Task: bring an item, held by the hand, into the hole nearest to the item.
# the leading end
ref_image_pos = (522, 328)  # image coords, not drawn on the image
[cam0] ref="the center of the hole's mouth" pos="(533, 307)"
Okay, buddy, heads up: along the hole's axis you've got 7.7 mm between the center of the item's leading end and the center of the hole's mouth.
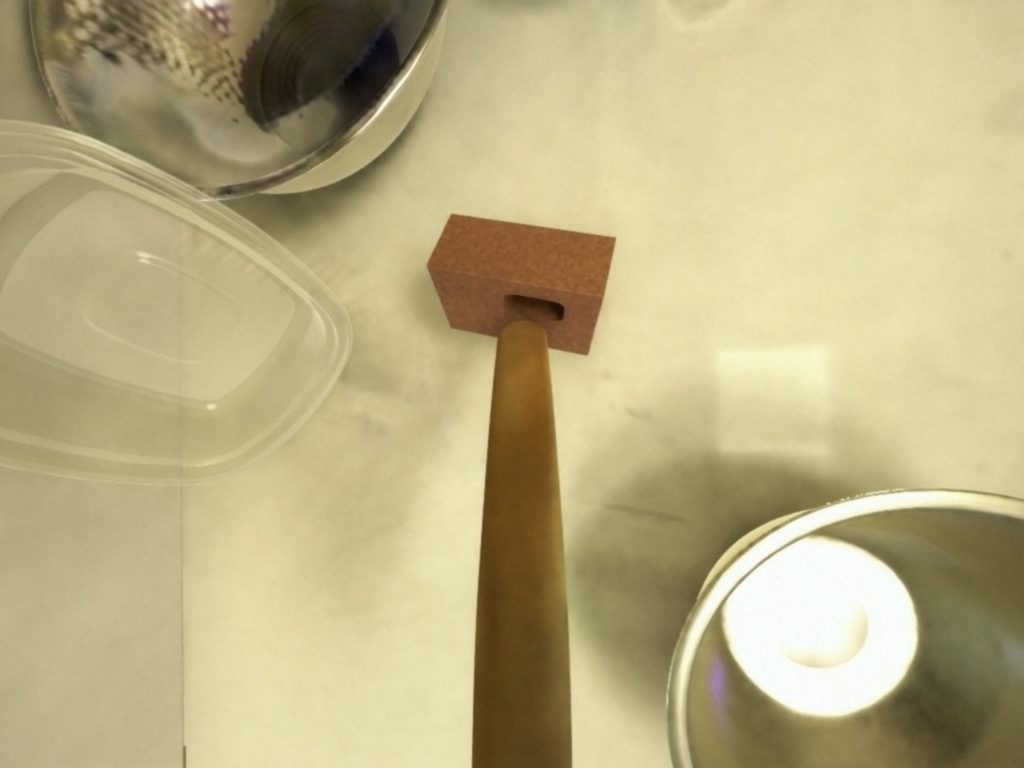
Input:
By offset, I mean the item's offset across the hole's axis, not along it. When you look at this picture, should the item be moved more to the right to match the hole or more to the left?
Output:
right

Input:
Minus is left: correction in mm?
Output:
2.2 mm

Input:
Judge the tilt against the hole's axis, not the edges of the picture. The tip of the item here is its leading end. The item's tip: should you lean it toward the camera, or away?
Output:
toward

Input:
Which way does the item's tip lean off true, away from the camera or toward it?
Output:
Away

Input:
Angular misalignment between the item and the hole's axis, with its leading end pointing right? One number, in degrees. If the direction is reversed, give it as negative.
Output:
-12

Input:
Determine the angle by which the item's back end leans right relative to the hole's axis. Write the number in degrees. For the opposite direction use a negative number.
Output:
12

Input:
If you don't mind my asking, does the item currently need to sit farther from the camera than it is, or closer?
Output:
closer

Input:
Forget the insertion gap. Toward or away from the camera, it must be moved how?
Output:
Toward the camera
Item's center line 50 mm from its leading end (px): (522, 427)
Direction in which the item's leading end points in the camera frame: [0.02, -0.81, 0.59]
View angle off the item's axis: 45°
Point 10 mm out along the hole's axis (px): (528, 326)
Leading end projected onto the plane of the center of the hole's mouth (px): (526, 314)
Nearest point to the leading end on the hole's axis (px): (529, 322)
